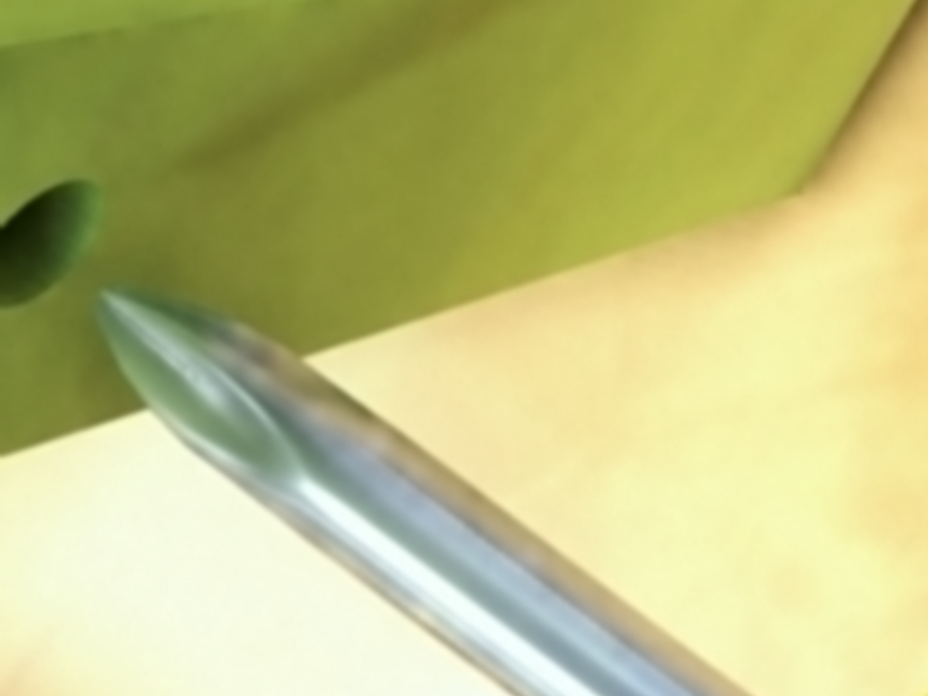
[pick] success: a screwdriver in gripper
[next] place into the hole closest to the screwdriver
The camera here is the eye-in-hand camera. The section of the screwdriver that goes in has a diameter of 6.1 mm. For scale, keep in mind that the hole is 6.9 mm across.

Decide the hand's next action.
Swing the screwdriver's tail end 2 degrees down in the image and 3 degrees farther from the camera, pivoting on its leading end. Then guide it straight in.

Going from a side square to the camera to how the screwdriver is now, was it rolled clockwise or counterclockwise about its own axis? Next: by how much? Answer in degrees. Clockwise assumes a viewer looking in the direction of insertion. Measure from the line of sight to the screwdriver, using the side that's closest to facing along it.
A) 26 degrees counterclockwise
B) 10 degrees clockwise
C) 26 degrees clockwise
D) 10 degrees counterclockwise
A

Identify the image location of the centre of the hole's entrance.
[41, 244]

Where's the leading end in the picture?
[106, 298]

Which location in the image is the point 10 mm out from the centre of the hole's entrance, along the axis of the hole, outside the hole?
[226, 396]

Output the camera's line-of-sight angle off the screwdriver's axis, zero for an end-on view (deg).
62

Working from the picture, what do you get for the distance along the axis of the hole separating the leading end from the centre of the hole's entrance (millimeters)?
3

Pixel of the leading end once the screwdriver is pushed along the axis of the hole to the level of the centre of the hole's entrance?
[43, 247]
